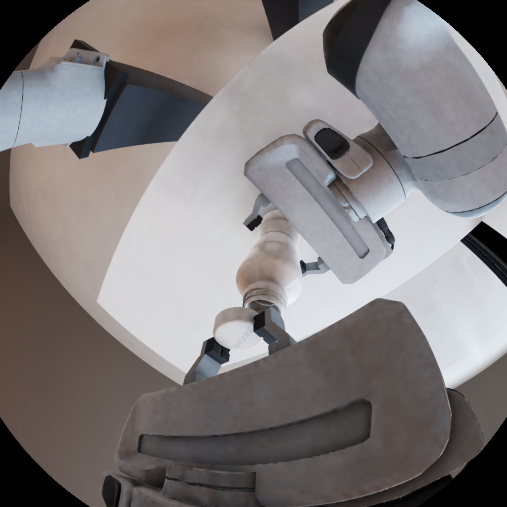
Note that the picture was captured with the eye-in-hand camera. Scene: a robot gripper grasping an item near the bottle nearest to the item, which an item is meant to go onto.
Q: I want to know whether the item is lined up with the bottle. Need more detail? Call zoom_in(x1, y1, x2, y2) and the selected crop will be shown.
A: zoom_in(170, 240, 310, 380)
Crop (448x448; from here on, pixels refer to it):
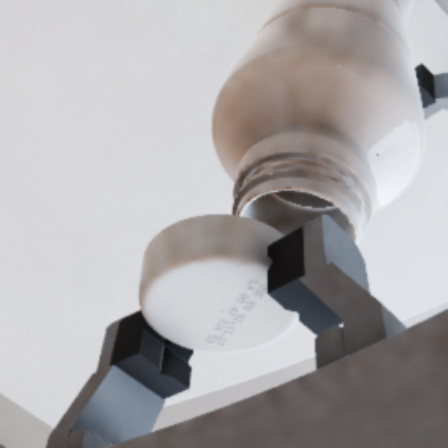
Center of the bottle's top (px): (296, 233)
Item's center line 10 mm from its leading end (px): (220, 301)
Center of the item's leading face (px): (221, 269)
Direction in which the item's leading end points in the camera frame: [-0.03, -0.48, 0.88]

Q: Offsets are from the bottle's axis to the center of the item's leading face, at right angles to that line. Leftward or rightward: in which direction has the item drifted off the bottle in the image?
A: Leftward

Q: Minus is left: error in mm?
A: -16 mm
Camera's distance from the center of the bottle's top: 17.6 cm
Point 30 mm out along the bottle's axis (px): (275, 324)
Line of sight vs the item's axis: 48 degrees
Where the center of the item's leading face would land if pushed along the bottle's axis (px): (238, 218)

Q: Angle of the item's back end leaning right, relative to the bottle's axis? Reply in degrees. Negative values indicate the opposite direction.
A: 12

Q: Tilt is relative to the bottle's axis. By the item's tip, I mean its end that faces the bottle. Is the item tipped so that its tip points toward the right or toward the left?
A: Its tip points toward the left.

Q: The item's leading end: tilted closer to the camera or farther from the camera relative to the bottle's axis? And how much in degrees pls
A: 4 degrees farther

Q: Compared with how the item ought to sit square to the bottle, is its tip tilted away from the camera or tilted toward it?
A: Away from the camera
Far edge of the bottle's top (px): (283, 272)
